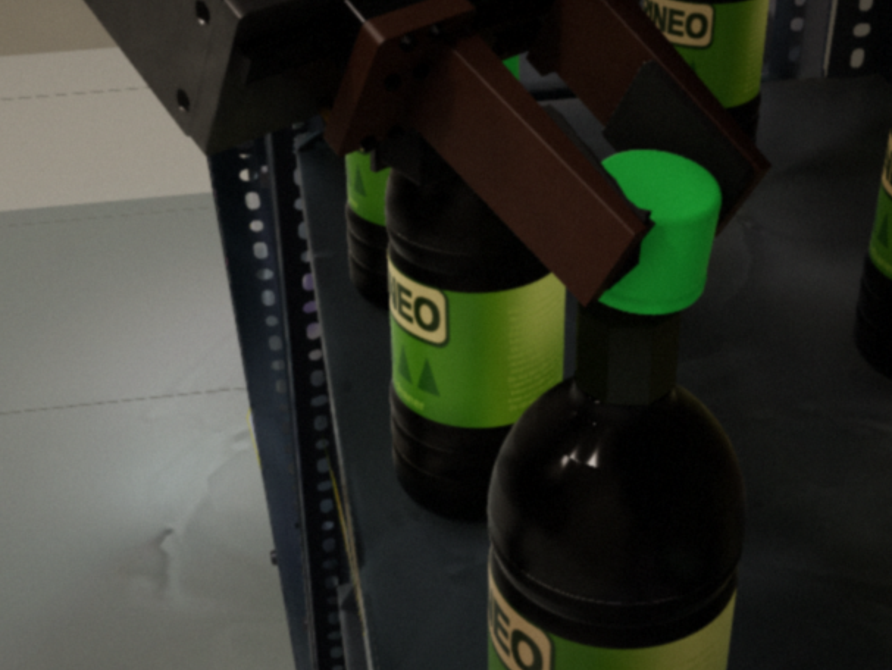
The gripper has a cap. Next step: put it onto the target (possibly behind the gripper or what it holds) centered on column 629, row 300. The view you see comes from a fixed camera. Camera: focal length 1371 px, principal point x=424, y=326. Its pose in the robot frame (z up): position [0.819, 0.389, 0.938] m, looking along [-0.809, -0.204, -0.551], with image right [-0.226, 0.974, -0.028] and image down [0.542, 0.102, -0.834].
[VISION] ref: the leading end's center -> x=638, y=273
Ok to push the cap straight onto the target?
Not yet. Swing the cap's upper end 7 degrees left and 5 degrees to the far side, pivoting on its leading end. Shift the cap 1.7 mm left and 2.3 mm to the near side. Then push it straight on.

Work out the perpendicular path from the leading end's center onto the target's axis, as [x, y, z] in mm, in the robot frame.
[2.5, -1.5, 0.0]

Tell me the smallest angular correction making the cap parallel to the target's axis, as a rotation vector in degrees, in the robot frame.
[7, -5, 0]

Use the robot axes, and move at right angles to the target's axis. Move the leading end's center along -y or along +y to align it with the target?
-y
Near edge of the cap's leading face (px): x=635, y=314
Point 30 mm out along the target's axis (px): x=636, y=184
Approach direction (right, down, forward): [0.03, 0.83, 0.55]
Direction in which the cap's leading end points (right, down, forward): [-0.07, 0.77, 0.64]
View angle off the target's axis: 58 degrees
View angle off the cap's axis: 54 degrees
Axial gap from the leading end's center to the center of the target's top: 6.0 mm
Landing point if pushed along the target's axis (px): x=636, y=295
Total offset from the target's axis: 2.9 mm
